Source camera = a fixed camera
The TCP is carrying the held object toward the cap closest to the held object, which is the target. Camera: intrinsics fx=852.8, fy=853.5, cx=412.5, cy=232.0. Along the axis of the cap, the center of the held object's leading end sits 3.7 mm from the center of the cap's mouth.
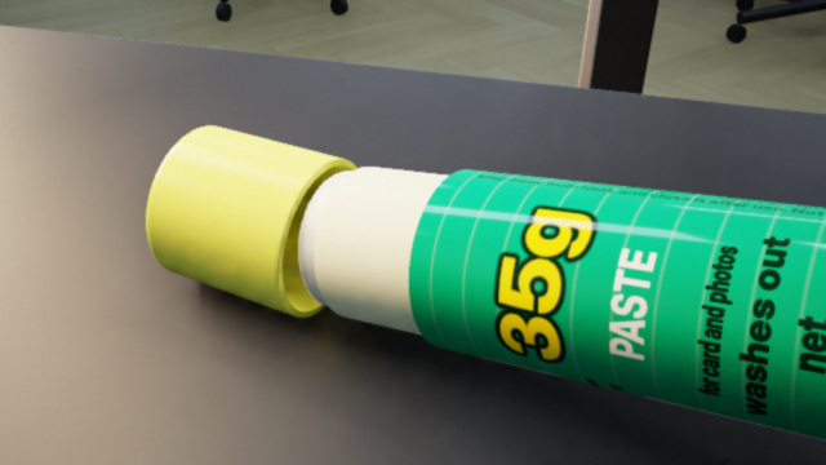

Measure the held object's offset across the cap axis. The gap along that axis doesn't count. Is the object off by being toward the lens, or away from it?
Toward the lens, 1.2 mm.

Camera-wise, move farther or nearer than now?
Farther

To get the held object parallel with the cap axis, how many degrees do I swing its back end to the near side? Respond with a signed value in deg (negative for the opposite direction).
-11

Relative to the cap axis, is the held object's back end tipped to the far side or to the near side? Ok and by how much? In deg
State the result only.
Near side, 11 deg

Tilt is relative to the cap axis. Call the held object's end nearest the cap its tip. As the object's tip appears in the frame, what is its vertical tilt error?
Tip tilted down

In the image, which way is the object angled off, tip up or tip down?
Tip down

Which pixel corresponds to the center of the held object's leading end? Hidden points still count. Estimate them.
(341, 238)

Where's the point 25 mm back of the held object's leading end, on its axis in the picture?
(460, 259)

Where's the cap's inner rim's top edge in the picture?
(348, 166)

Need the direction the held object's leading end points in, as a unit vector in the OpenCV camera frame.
[-0.83, -0.13, 0.54]

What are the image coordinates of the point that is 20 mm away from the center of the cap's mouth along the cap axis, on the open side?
(423, 269)

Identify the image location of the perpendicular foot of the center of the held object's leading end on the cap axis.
(342, 244)

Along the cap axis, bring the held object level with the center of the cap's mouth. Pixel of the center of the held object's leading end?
(324, 233)
